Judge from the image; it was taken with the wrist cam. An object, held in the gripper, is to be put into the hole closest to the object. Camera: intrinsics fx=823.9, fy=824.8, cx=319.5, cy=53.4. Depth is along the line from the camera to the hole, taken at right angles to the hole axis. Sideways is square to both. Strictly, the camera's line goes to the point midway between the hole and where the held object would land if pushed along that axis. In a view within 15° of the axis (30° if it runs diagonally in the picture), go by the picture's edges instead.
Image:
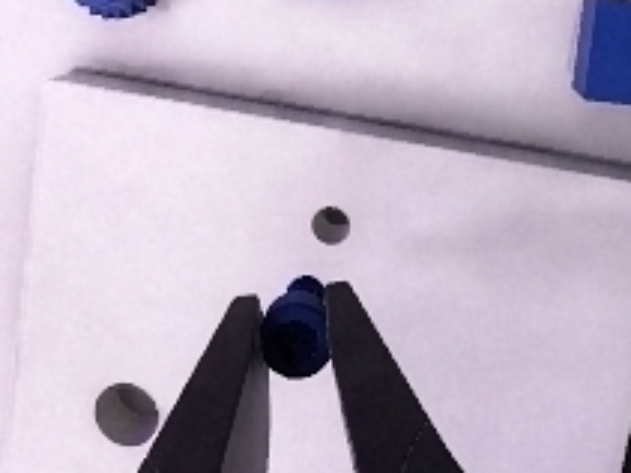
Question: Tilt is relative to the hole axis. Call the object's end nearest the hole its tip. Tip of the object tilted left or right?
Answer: Left
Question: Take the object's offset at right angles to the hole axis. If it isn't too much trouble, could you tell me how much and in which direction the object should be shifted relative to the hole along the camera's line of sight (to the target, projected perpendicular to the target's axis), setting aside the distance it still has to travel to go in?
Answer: 4.0 mm toward the camera
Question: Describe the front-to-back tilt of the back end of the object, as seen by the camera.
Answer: Leaning toward the camera
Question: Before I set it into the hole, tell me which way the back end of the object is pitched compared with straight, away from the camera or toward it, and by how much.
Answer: Toward the camera by 9.4°
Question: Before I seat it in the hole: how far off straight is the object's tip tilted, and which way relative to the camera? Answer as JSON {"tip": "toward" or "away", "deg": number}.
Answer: {"tip": "away", "deg": 9.4}
